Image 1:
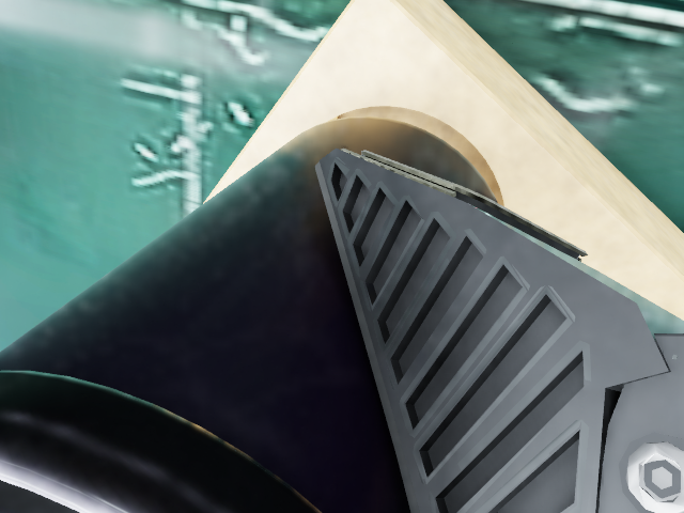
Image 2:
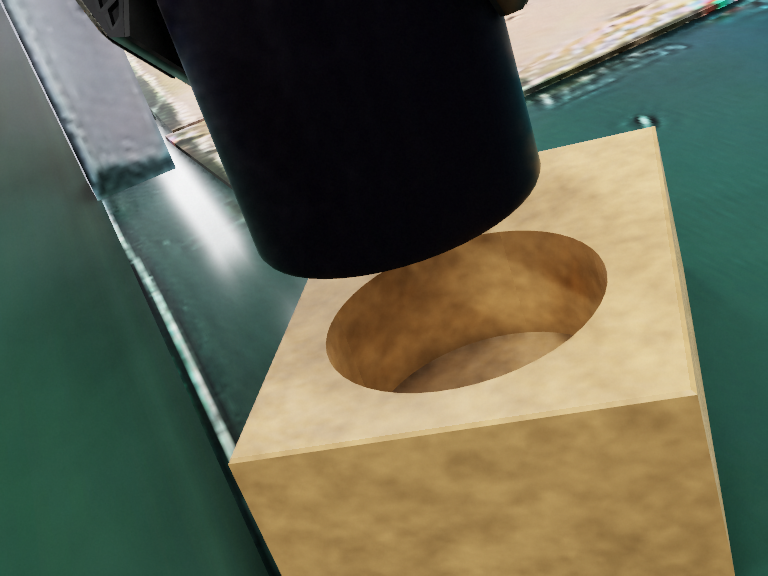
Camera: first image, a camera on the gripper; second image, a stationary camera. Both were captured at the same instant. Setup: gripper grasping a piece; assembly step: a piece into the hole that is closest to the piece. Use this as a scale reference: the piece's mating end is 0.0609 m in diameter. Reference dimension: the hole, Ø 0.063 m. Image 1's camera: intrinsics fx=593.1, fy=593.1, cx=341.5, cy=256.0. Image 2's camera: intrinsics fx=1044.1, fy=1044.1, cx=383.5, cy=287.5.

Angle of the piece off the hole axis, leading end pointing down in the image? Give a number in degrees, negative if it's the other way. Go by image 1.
-1

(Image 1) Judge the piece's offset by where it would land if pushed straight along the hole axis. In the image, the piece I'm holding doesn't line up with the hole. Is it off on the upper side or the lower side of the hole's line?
upper

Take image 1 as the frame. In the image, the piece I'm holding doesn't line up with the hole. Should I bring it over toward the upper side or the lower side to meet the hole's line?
lower

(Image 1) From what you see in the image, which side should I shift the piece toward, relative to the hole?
The left

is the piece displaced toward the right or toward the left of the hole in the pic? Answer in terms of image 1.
toward the right
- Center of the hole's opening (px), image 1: (387, 220)
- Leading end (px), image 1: (373, 246)
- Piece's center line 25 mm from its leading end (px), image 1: (338, 301)
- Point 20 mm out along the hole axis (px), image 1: (367, 251)
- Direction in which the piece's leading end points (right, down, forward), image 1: [0.32, -0.45, 0.84]
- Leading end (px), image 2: (396, 202)
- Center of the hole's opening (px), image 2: (462, 303)
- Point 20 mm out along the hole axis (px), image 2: (437, 224)
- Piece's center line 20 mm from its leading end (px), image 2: (368, 113)
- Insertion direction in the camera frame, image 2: [0.30, 0.84, 0.45]
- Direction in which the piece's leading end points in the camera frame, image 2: [0.29, 0.84, 0.45]
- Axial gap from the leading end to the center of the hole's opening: 27.3 mm
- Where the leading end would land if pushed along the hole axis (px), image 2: (433, 311)
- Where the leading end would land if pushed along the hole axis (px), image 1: (400, 203)

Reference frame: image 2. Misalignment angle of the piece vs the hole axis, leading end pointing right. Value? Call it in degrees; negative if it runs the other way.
-1
